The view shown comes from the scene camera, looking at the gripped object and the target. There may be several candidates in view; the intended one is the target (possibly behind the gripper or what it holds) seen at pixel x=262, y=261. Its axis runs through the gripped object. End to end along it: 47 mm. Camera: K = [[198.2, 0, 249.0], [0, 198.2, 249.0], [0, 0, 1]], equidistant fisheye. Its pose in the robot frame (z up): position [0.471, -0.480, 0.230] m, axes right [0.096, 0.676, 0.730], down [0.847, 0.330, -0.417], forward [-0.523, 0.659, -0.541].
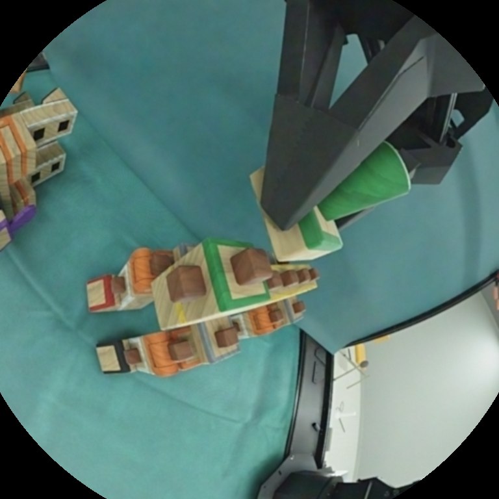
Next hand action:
Tilt the gripped object's rear end 4 degrees toward the top of the picture, pivoting on its leading end. Twist it 2 degrees clockwise, as seen from its rear end. Move the gripped object 9.7 mm toward the bottom of the picture. Then push it straight on.

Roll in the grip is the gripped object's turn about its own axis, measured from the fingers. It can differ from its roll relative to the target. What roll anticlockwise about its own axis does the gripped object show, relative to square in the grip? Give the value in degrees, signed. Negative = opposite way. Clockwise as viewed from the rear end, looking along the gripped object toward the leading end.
+2

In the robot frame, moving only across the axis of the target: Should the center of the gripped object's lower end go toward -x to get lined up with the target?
no

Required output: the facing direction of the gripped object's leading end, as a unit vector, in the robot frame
[-0.07, -0.02, -1.00]

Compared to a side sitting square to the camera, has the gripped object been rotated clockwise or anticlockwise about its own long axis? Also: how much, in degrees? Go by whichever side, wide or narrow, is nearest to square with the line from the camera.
20 degrees clockwise

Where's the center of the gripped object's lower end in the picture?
[282, 221]

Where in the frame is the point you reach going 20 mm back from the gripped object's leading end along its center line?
[330, 198]

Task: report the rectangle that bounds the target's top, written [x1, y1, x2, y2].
[248, 246, 275, 276]

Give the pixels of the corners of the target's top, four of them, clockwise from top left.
[248, 246], [265, 248], [275, 274], [258, 276]

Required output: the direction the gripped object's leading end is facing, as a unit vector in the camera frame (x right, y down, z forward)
[-0.75, 0.35, 0.56]

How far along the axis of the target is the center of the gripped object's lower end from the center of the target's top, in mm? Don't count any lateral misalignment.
16.1 mm

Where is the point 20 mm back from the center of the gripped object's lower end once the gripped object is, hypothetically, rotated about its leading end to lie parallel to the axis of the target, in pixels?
[328, 195]

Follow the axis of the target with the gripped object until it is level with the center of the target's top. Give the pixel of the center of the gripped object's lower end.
[251, 240]
